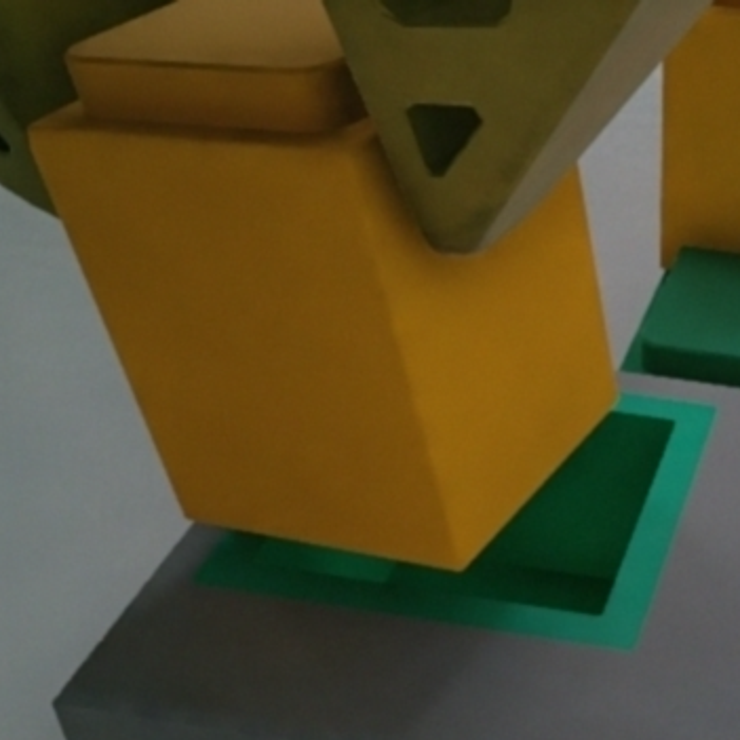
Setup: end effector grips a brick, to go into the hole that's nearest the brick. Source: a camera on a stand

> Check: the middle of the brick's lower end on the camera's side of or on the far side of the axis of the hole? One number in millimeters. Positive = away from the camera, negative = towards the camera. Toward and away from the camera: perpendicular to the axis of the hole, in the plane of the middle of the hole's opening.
-4

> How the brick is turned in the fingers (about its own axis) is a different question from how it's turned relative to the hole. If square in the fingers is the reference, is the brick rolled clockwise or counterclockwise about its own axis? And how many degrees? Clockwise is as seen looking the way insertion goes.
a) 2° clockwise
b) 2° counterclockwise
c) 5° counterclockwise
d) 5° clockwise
d

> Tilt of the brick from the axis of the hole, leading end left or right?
Right

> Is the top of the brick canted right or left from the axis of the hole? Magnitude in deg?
Left, 8°

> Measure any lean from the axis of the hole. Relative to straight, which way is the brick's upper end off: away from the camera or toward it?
Its upper end is off away from the camera.

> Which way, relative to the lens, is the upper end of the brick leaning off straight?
Away from the lens

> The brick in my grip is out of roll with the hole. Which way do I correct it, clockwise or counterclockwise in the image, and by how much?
Counterclockwise, by 13°.

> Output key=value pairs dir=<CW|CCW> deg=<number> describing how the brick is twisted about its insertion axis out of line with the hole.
dir=CW deg=13
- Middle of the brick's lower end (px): [411, 457]
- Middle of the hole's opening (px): [481, 485]
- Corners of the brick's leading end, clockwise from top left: [182, 519], [371, 365], [620, 399], [461, 572]
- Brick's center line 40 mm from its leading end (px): [296, 53]

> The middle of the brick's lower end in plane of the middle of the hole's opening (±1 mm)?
No
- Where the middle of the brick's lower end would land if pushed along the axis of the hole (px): [418, 510]
